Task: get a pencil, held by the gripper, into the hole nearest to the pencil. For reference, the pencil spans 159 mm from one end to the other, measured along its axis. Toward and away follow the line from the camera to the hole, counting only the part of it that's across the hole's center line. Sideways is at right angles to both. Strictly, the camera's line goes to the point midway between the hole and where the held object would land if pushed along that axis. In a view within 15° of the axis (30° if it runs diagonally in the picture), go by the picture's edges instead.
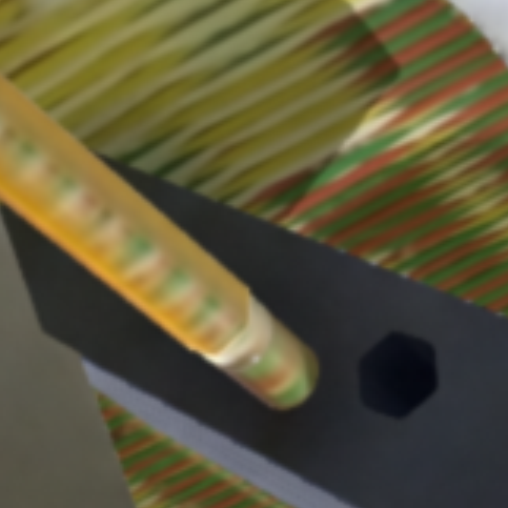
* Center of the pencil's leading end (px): (293, 380)
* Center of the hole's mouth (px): (397, 374)
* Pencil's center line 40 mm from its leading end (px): (50, 179)
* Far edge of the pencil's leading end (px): (273, 362)
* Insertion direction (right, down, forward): [0.52, 0.54, 0.66]
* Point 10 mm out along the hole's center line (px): (354, 334)
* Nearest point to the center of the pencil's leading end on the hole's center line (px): (382, 361)
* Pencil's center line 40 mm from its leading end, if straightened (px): (74, 200)
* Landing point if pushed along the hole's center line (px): (309, 393)
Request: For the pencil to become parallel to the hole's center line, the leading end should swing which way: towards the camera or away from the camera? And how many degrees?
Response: Away, 6°
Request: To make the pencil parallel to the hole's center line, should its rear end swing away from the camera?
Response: No
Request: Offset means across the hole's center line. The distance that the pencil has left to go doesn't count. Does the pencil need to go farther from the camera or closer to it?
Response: Closer to the camera, by 6.3 mm.
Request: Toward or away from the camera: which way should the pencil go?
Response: Toward the camera
